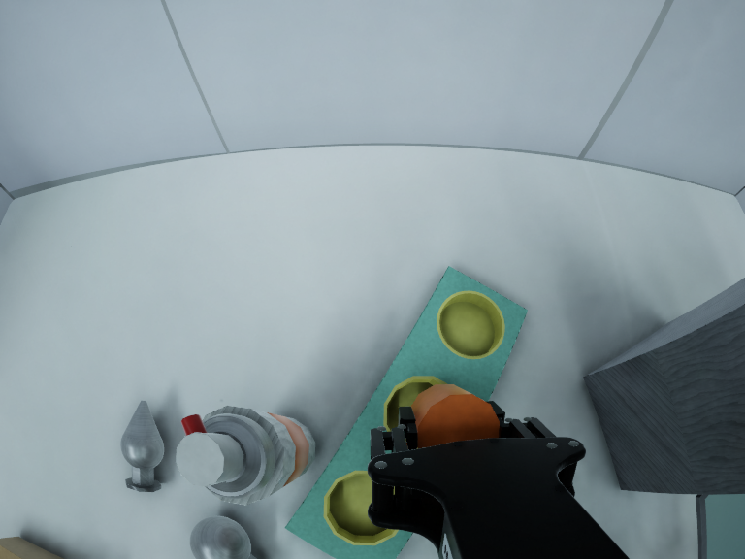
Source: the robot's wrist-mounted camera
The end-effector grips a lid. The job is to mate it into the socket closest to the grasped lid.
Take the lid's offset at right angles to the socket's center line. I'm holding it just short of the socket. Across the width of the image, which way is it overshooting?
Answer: To the right.

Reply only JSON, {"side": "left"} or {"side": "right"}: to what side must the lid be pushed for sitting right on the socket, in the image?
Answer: {"side": "left"}

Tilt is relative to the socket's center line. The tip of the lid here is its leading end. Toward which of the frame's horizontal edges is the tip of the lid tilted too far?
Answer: Toward the top edge

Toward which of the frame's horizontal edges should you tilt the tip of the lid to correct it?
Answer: Toward the bottom edge

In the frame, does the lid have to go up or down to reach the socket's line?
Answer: It has to go up in the frame.
